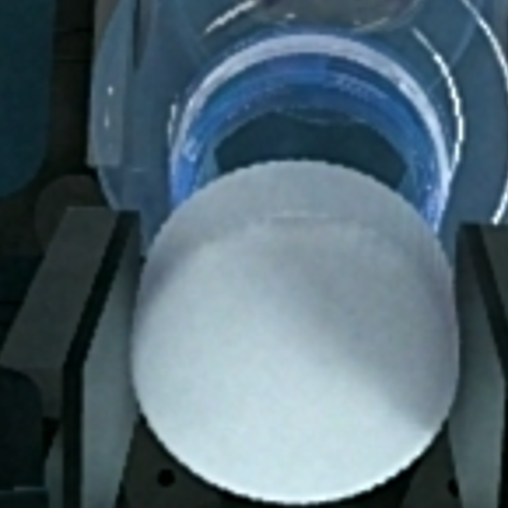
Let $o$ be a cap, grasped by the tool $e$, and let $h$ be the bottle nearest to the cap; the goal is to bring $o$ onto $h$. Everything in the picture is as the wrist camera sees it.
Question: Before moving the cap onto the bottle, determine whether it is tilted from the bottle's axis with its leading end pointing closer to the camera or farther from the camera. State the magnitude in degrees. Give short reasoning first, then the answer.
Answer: Leading end at (297, 303)
10 mm back along its center line: (294, 357)
If it were straight, that would be at (292, 348)
The difference has a component of 8.3 px farther from the camera
At about 9.77 px/mm, that's 8.3 / 9.77 = 0.8 mm
Its tail end leans asin(0.8 / 10) = 5° that way, so its leading end points closer to the camera
Answer: closer, 5 degrees

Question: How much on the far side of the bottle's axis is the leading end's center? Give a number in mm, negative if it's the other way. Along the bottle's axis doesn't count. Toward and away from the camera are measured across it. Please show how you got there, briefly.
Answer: Leading end at (297, 303), bottle at (305, 216)
Gap along the axis ≈ 10.7 mm
Pushed straight on, it lands at (301, 260)
Its miss has a component of 44.2 px farther from the camera
Scale that way ≈ 8.82 px/mm
Offset = 44.2 / 8.82 = 5.0 mm
Answer: 5.0

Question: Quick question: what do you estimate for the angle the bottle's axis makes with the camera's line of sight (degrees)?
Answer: 22 degrees
